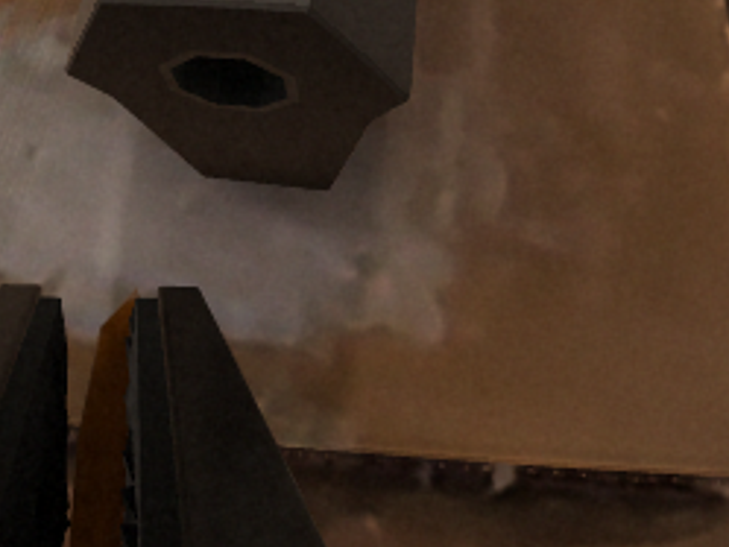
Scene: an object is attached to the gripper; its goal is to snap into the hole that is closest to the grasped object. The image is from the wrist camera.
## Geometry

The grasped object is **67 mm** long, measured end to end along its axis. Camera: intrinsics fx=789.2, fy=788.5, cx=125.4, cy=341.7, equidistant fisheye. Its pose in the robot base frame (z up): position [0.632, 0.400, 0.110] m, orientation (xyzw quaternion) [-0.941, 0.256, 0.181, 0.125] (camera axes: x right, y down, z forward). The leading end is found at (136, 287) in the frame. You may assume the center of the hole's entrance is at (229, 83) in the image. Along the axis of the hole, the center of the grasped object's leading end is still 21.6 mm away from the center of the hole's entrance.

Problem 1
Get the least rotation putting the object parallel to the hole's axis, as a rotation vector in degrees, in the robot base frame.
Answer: [3, -2, -2]
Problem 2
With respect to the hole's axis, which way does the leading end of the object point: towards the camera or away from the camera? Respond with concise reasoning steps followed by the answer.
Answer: If it were straight, the object would be seen about 82° from end-on
It's seen about 78° from end-on
Its back end leans 82 - 78 = 4° towards the camera, so its leading end points away from the camera
=> away
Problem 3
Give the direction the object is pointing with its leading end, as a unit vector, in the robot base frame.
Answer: [0.61, 0.79, -0.06]
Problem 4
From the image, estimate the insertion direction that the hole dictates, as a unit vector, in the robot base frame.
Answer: [0.64, 0.77, 0.00]
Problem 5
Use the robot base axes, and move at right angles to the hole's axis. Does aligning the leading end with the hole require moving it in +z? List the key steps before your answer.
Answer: Move right ≈ 5.9 mm, along [0.70, -0.59, -0.39]
Move away from the camera ≈ -8.3 mm, along [-0.30, 0.25, -0.92]
z: 5.9 × -0.39 + -8.3 × -0.92 = 5.3 mm
=> yes
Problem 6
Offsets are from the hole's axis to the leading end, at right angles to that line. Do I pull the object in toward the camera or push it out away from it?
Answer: Pull it in toward the camera, 8.3 mm.
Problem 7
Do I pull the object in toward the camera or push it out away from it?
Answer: Pull it in toward the camera, 8.3 mm.
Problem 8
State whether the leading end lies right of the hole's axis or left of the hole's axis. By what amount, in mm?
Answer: 5.9 mm left
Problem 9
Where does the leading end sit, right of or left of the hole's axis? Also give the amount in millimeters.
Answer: 5.9 mm left
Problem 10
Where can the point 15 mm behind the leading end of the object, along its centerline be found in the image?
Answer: (111, 425)
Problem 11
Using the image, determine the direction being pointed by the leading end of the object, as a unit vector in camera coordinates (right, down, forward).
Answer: [0.17, -0.97, 0.14]
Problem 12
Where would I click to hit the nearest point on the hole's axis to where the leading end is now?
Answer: (195, 286)
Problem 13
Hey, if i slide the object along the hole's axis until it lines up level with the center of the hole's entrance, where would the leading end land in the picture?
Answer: (170, 102)
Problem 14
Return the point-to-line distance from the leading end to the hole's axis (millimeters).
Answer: 10.1
